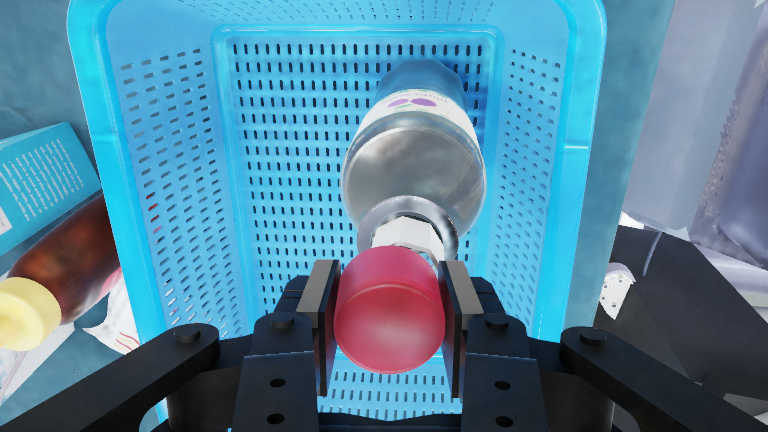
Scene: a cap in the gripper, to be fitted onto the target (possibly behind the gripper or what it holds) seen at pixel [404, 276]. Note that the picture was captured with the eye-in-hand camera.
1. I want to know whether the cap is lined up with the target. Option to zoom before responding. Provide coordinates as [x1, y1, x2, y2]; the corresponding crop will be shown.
[300, 220, 480, 400]
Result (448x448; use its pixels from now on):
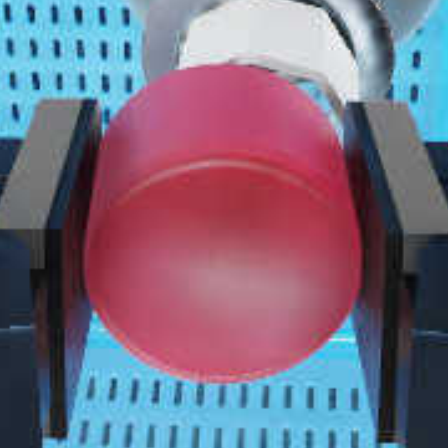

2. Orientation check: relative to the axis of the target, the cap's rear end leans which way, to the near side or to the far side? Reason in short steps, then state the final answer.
Leading end at [220, 176]
20 mm back along its center line: [223, 271]
If it were straight, that would be at [206, 279]
The difference has a component of 9.4 px to the near side
At about 7.81 px/mm, that's 9.4 / 7.81 = 1.2 mm
Its rear end leans asin(1.2 / 20) = 3° that way, so its leading end points to the far side
Answer: near side

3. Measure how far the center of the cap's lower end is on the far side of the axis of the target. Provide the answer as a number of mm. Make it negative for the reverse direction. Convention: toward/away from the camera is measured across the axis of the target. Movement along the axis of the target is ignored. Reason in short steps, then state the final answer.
Leading end at [220, 176], target at [258, 141]
Gap along the axis ≈ 4.4 mm
Pushed straight on, it lands at [222, 156]
Its miss has a component of 19.5 px to the far side
Scale that way ≈ 7.1 px/mm
Offset = 19.5 / 7.1 = 2.7 mm
Answer: 2.7

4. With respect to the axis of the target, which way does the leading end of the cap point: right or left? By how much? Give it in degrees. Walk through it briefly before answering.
Leading end at [220, 176]
20 mm back along its center line: [223, 271]
If it were straight, that would be at [206, 279]
The difference has a component of 15.9 px right
At about 9.53 px/mm, that's 15.9 / 9.53 = 1.7 mm
Its rear end leans asin(1.7 / 20) = 5° that way, so its leading end points left
Answer: 5° left

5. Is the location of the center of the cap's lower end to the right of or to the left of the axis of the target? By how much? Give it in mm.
4.1 mm left

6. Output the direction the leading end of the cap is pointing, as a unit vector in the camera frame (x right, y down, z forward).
[-0.01, -0.37, 0.93]
